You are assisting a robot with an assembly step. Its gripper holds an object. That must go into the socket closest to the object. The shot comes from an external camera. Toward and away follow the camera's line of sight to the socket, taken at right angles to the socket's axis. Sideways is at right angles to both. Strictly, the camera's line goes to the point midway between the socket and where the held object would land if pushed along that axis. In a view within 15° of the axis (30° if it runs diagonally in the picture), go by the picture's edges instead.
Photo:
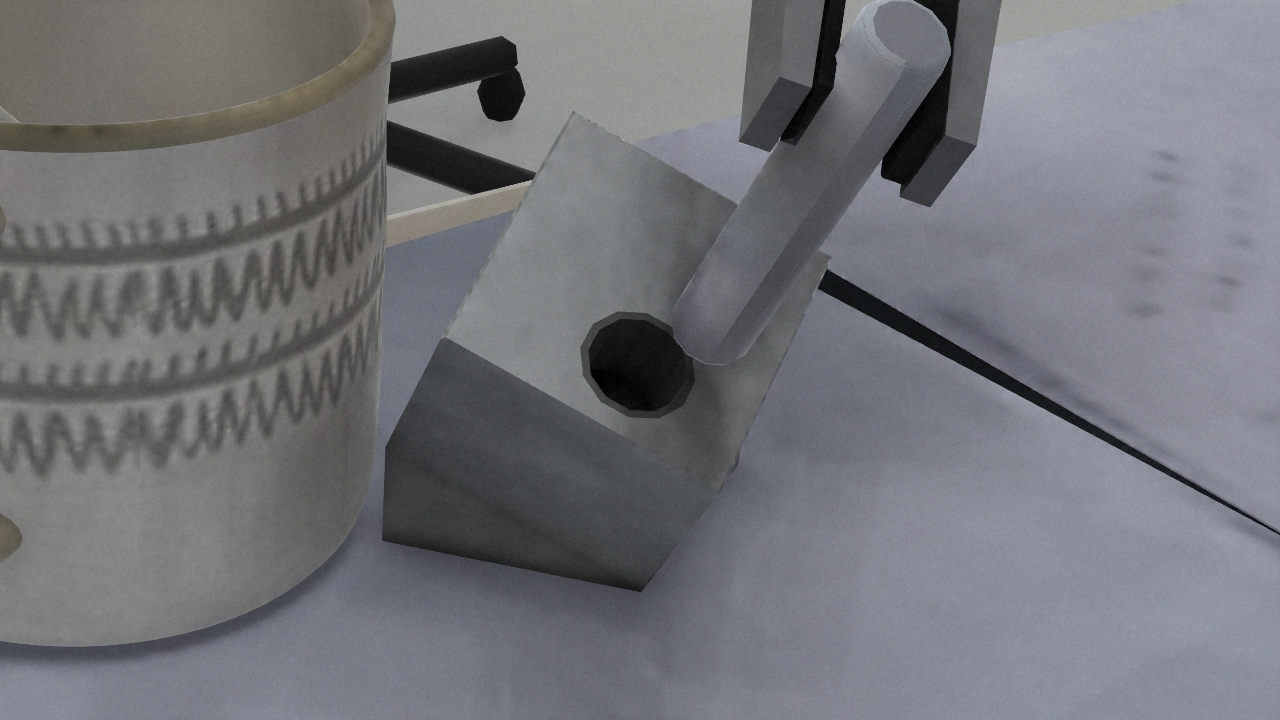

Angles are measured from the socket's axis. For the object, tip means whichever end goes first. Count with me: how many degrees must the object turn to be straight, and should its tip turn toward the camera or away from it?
5 degrees, away from the camera.
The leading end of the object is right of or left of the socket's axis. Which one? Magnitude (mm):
5.5 mm right
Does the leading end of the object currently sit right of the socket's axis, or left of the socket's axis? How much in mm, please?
5.5 mm right
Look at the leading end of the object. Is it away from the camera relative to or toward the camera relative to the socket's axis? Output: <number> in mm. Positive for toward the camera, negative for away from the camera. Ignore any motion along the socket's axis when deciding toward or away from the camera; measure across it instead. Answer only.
-3.9
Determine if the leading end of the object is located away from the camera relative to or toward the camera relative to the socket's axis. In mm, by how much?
3.9 mm away
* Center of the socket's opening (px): (638, 364)
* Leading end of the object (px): (708, 332)
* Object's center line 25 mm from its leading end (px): (774, 232)
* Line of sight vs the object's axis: 38°
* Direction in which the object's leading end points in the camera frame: [-0.32, 0.51, 0.80]
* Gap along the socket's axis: 10.8 mm
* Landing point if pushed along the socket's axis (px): (683, 367)
